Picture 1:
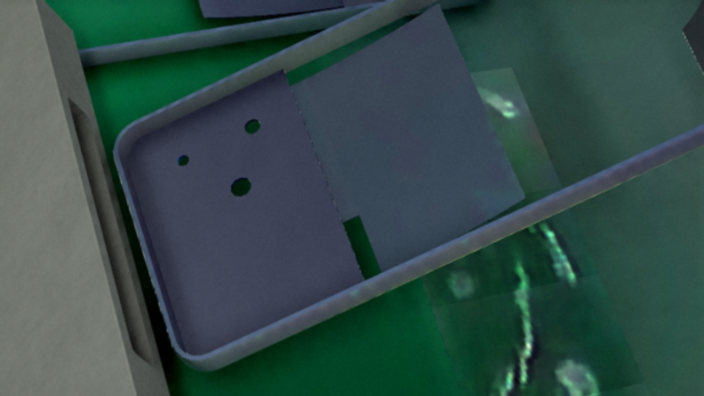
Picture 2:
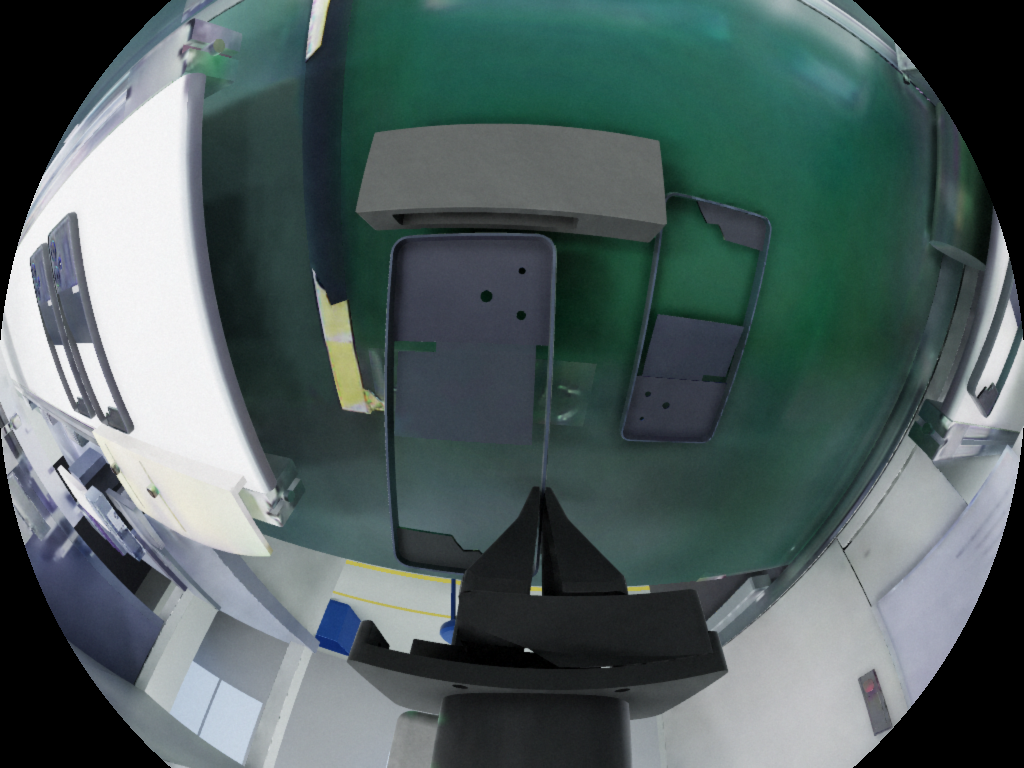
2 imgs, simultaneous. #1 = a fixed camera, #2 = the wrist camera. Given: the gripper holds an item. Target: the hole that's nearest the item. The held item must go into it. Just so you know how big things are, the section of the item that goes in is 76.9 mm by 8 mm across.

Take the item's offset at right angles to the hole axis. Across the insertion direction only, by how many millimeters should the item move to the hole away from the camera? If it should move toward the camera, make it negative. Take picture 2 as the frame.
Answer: -10.1 mm
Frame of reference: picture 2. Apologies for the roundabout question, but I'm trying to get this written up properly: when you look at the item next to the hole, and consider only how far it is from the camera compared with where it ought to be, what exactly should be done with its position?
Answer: Move it closer to the camera
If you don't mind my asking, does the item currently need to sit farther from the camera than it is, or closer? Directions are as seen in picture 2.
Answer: closer
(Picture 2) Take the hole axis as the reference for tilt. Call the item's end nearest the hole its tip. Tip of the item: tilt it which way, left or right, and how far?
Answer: 2° to the right
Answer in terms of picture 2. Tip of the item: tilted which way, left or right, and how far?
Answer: 2° to the left
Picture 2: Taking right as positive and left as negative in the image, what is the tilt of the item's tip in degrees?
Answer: -2°
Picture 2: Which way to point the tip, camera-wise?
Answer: Away from the camera.
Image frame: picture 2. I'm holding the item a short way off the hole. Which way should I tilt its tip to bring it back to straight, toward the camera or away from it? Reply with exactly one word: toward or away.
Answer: away
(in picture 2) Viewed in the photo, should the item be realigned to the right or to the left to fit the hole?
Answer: Right
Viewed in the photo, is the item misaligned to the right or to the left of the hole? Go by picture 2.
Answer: Left
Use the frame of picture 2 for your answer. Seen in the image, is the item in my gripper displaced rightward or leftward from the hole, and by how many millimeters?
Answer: Leftward, 4.1 mm
